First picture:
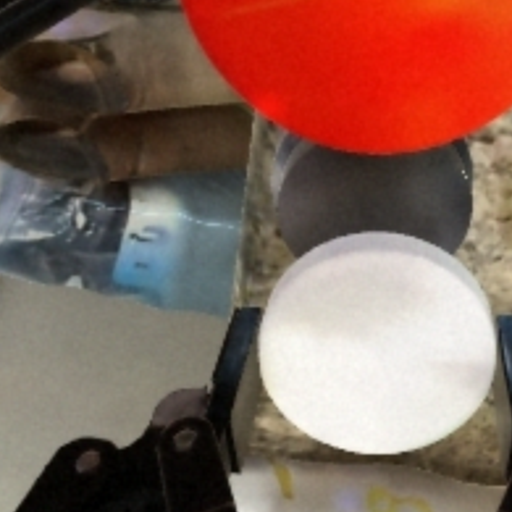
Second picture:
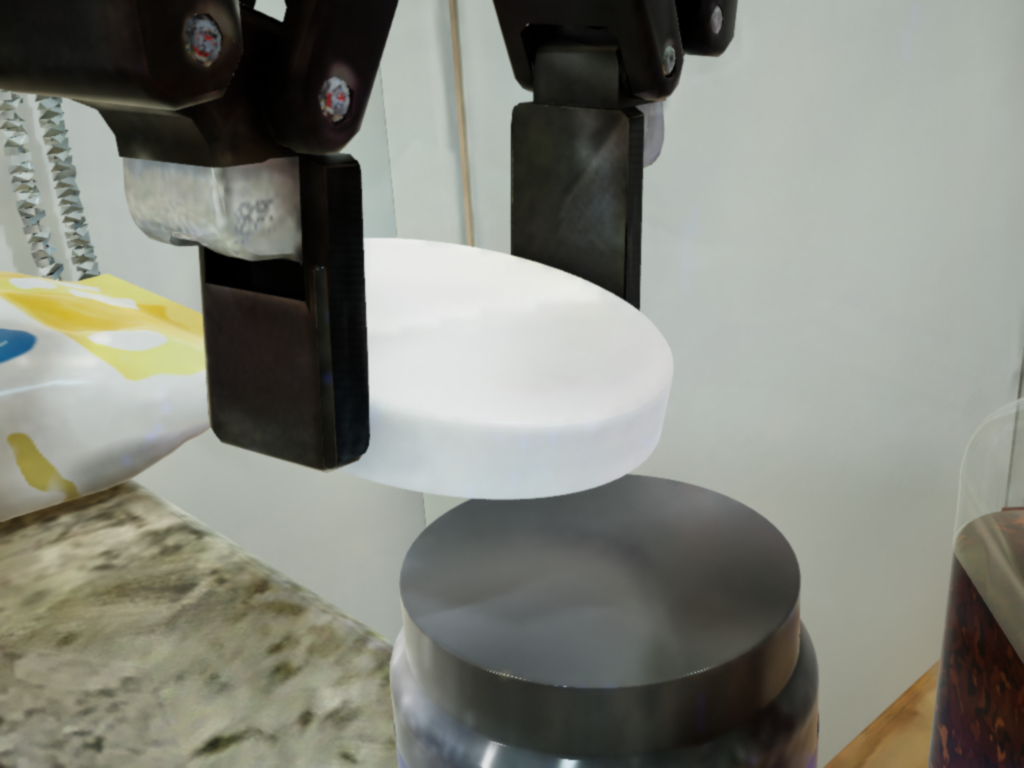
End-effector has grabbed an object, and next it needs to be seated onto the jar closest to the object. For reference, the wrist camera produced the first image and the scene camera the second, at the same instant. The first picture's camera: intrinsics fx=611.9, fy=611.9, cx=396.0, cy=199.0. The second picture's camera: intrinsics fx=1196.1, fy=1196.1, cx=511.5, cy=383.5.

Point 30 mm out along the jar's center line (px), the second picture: x=590, y=374
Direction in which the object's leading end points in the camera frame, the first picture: [0.01, -0.37, 0.93]
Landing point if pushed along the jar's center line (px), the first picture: x=374, y=282
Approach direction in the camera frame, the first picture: [-0.08, -0.55, 0.83]
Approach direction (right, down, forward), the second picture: [0.06, 0.92, 0.40]
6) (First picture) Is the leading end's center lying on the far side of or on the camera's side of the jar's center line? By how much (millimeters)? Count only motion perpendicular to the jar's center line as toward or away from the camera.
25.6 mm to the far side
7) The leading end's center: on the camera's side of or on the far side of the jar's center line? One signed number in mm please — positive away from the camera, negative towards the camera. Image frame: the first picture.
25.6
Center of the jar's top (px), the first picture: x=376, y=216
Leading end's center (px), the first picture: x=378, y=336
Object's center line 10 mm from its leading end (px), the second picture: x=455, y=323
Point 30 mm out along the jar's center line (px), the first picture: x=382, y=283
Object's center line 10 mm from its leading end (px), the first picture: x=376, y=357
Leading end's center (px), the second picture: x=446, y=384
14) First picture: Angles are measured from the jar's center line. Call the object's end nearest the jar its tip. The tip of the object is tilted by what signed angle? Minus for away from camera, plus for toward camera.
-12°
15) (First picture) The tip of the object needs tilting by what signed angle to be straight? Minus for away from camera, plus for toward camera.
+12°
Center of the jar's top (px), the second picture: x=596, y=562
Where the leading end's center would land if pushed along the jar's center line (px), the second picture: x=457, y=519
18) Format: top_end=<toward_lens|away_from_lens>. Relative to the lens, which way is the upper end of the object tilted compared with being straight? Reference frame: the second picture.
top_end=toward_lens
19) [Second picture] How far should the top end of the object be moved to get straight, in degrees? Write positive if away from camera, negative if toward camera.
+2°
